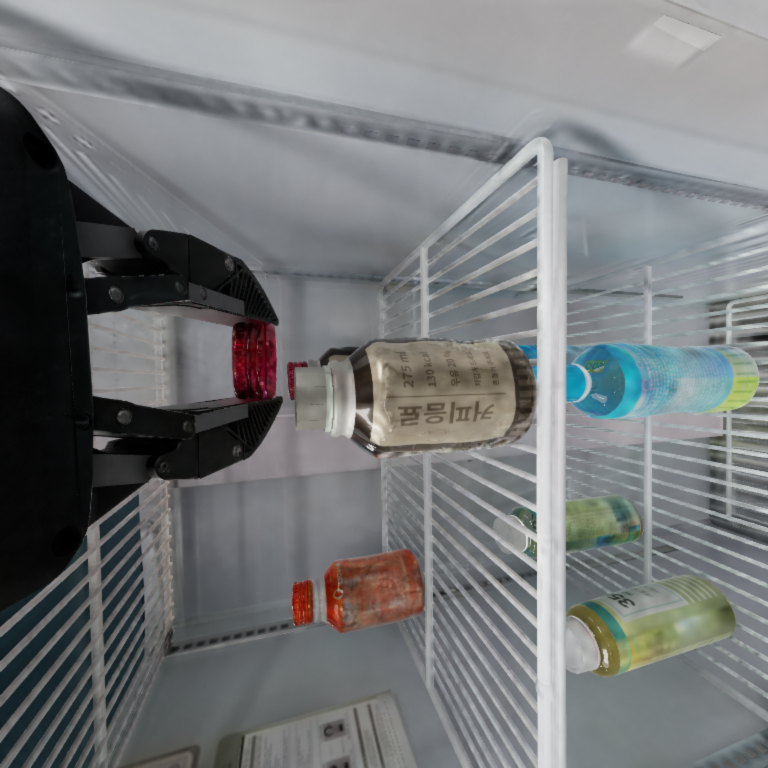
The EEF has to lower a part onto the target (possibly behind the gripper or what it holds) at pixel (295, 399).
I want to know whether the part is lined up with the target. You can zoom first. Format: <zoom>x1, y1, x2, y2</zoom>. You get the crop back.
<zoom>180, 260, 410, 490</zoom>
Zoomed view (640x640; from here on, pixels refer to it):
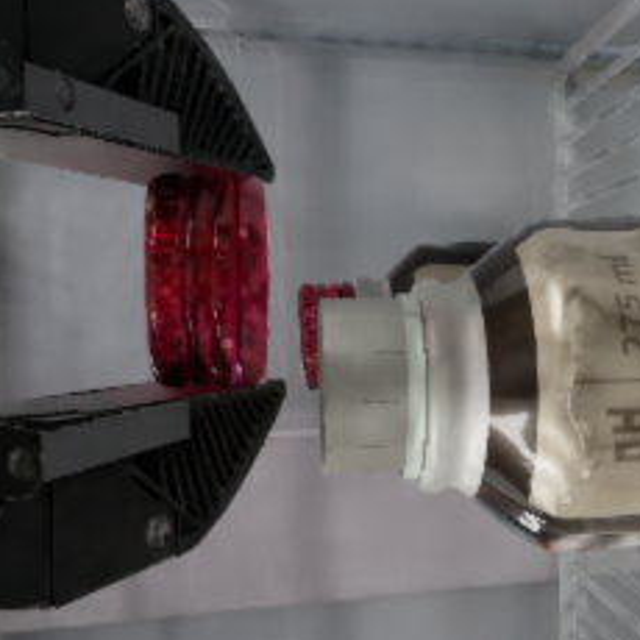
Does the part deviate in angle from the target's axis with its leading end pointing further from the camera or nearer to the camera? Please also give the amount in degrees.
4° further
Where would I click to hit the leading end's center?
(265, 282)
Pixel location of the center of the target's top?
(321, 387)
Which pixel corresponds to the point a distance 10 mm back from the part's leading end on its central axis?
(207, 281)
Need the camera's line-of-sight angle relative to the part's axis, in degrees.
87
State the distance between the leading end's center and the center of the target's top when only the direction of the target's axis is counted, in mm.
9.5
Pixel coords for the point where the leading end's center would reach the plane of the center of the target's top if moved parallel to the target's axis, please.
(318, 281)
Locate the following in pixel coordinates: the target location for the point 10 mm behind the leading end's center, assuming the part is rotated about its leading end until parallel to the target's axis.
(207, 282)
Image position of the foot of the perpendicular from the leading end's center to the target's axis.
(267, 389)
